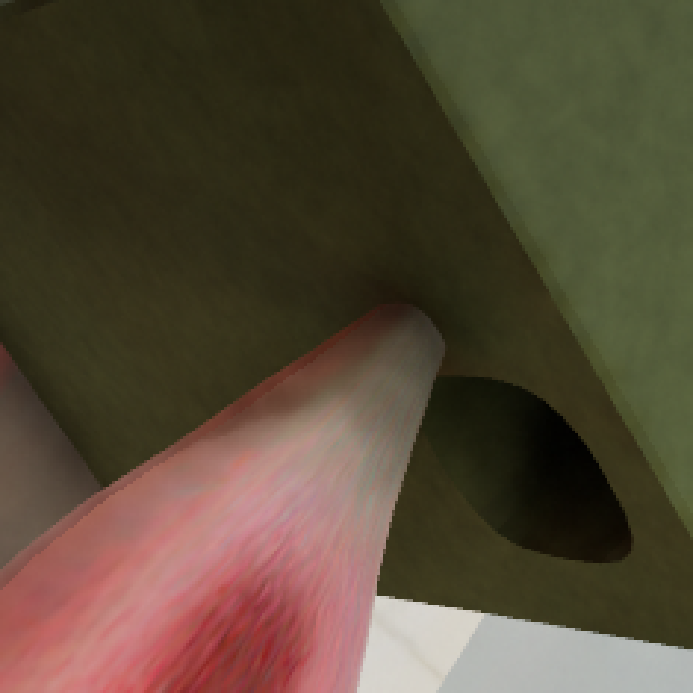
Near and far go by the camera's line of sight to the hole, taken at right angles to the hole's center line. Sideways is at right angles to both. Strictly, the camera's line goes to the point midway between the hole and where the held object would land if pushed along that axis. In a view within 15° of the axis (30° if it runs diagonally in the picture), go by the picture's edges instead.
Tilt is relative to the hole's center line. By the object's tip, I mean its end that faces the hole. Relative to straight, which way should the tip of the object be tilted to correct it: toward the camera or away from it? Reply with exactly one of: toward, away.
toward
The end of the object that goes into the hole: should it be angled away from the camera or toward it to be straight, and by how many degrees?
Toward the camera, 6°
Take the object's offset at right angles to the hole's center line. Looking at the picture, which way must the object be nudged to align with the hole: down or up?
Down
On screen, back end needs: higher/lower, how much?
Higher, 8°
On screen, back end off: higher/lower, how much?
Lower, 8°
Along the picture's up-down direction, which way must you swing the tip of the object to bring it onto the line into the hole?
Downward
